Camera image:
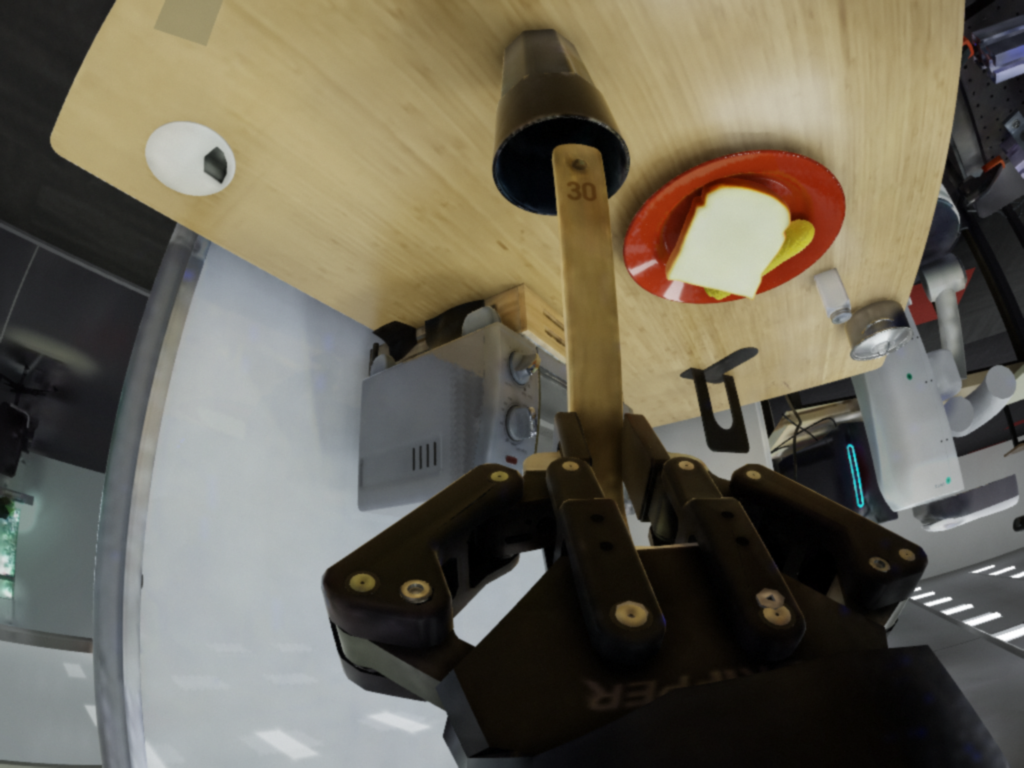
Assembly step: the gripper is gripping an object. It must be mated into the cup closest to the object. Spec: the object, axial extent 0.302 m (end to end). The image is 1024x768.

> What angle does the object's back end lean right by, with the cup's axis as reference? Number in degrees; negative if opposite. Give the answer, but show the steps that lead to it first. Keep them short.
Leading end at [575, 148]
50 mm back along its center line: [582, 224]
If it were straight, that would be at [590, 220]
The difference has a component of 8.8 px left
At about 2.25 px/mm, that's 8.8 / 2.25 = 3.9 mm
Its back end leans asin(3.9 / 50) = 4° that way, so its leading end points right
=> -4

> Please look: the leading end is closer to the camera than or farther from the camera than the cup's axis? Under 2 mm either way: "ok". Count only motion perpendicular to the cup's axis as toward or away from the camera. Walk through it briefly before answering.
Leading end at [575, 148], cup at [562, 170]
Gap along the axis ≈ 11.1 mm
Pushed straight in, it lands at [572, 135]
Its miss has a component of 32.5 px closer to the camera
Scale that way ≈ 1.38 px/mm
Offset = 32.5 / 1.38 = 23.6 mm
=> Closer

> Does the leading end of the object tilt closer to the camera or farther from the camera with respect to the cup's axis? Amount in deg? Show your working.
Leading end at [575, 148]
50 mm back along its center line: [582, 224]
If it were straight, that would be at [590, 220]
The difference has a component of 3.7 px farther from the camera
At about 1.46 px/mm, that's 3.7 / 1.46 = 2.5 mm
Its back end leans asin(2.5 / 50) = 3° that way, so its leading end points closer to the camera
=> Closer, 3°

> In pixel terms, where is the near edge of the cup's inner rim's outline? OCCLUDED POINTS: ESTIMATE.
[550, 119]

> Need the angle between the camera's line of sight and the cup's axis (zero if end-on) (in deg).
43°

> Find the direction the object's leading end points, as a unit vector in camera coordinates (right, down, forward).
[0.01, -0.94, 0.33]

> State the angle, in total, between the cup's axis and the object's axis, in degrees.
5°
